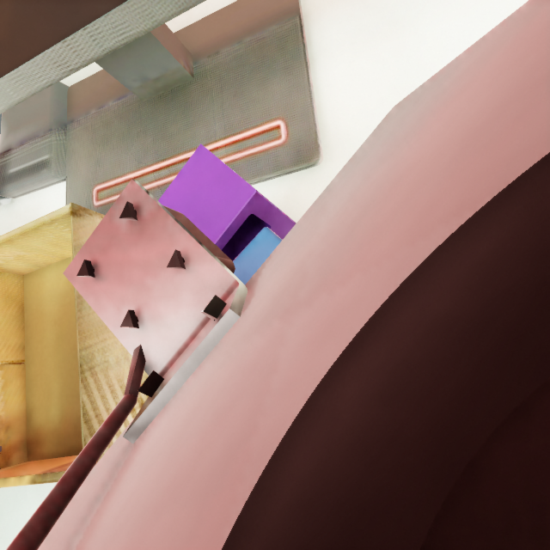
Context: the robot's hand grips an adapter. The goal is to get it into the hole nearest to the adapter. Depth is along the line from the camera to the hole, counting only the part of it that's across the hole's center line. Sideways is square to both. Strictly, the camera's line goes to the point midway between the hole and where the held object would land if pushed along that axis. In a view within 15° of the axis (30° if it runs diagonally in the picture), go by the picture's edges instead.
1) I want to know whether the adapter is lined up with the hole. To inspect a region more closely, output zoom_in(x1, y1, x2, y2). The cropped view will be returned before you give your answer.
zoom_in(170, 180, 290, 300)
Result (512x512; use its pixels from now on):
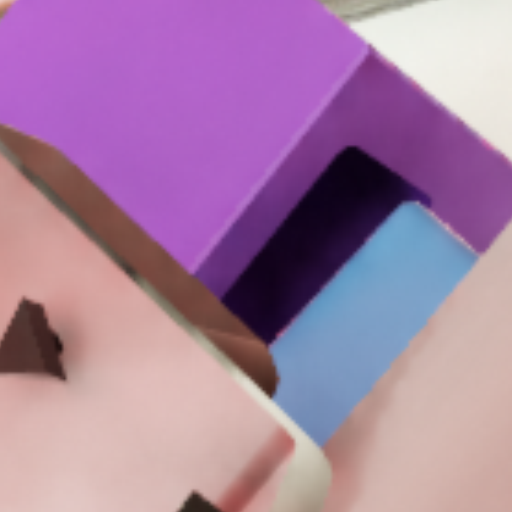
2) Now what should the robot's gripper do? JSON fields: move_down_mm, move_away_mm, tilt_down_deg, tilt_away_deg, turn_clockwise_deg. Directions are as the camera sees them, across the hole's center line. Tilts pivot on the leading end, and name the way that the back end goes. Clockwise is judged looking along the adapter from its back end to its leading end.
{"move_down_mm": -0.3, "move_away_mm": -0.2, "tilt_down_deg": 0, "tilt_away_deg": 0, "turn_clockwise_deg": -7}
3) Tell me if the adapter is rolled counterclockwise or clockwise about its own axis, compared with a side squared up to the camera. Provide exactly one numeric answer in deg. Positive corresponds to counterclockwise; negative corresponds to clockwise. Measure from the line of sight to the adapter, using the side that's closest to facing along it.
+3
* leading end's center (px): x=317, y=342
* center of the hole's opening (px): x=285, y=308
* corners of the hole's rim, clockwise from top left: x=347, y=140, x=437, y=201, x=231, y=453, x=119, y=425
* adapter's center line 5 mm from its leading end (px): x=346, y=370
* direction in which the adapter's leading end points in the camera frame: [-0.67, -0.63, 0.40]
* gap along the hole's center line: 5.8 mm
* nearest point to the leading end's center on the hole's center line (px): x=318, y=340
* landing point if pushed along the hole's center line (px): x=284, y=310
